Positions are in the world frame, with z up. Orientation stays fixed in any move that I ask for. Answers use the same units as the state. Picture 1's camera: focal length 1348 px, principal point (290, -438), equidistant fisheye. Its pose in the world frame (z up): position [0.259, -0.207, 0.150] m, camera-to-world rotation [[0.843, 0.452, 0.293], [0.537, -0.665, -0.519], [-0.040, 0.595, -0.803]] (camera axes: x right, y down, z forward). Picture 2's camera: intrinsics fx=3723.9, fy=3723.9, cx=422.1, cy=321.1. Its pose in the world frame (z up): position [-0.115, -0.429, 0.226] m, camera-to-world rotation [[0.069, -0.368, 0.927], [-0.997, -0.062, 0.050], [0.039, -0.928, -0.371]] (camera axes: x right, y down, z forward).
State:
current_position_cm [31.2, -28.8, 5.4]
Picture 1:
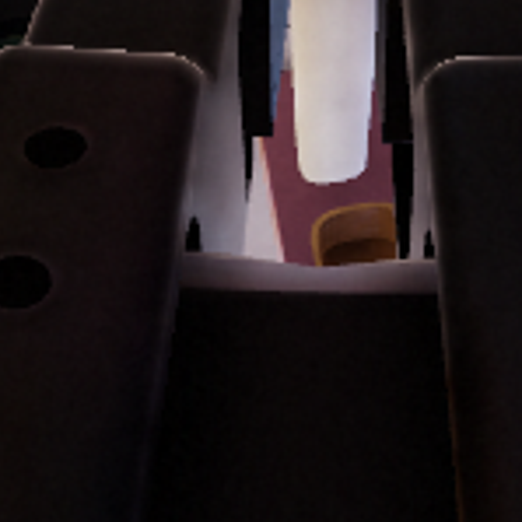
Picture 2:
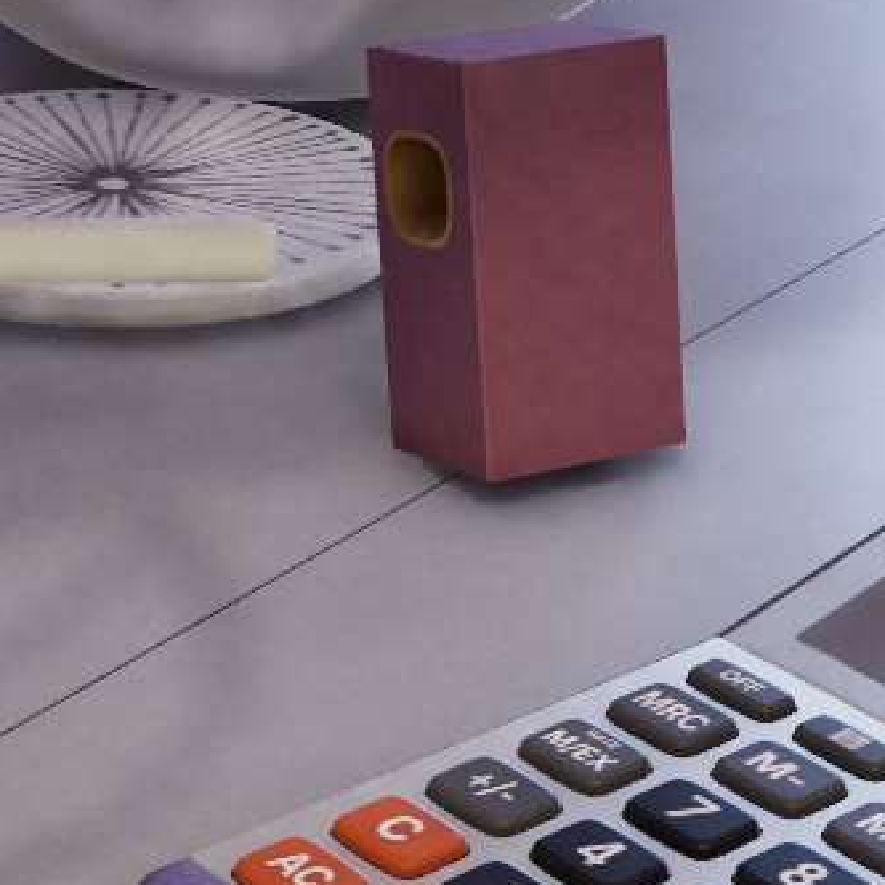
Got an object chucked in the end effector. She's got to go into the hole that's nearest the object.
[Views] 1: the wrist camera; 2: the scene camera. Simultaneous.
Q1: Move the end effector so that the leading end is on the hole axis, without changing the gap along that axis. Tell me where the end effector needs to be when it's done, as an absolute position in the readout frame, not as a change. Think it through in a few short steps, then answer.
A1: Now at [31.2, -28.8, 5.4]
Move by [0.5, 0.3, 0.3]
x: 31.2 + 0.5 = 31.7
y: -28.8 + 0.3 = -28.5
z: 5.4 + 0.3 = 5.7
So: [31.7, -28.5, 5.7]
